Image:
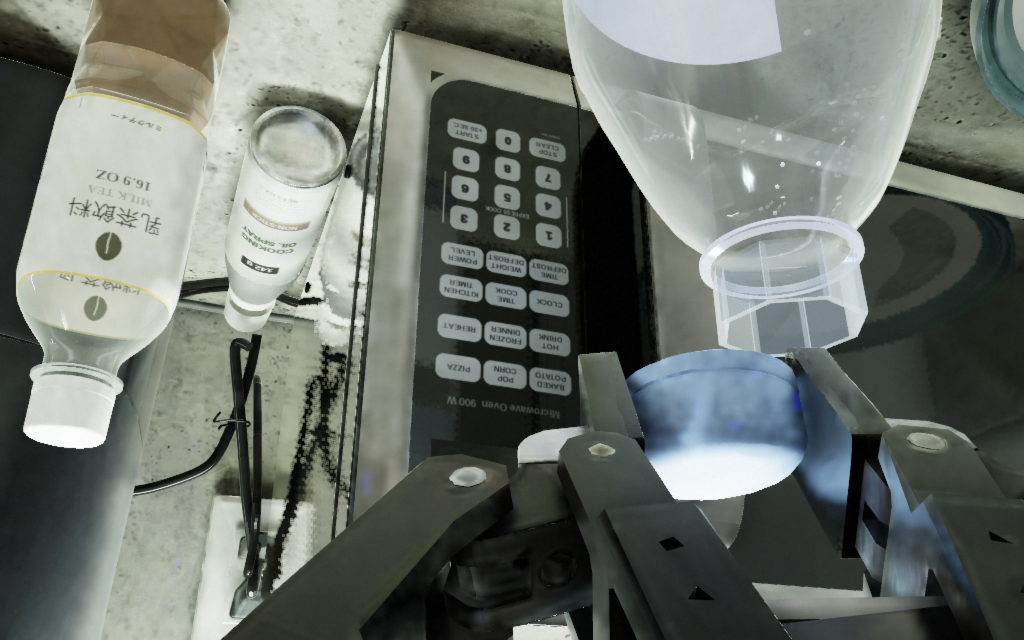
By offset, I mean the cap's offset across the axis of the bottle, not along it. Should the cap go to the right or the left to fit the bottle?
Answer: It should go to the right.

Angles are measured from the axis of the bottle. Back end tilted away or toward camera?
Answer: toward

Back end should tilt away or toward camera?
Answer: away

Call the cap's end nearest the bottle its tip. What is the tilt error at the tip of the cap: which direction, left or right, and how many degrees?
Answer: Left, 3°

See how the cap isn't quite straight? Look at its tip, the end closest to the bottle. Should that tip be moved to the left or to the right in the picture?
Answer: Right
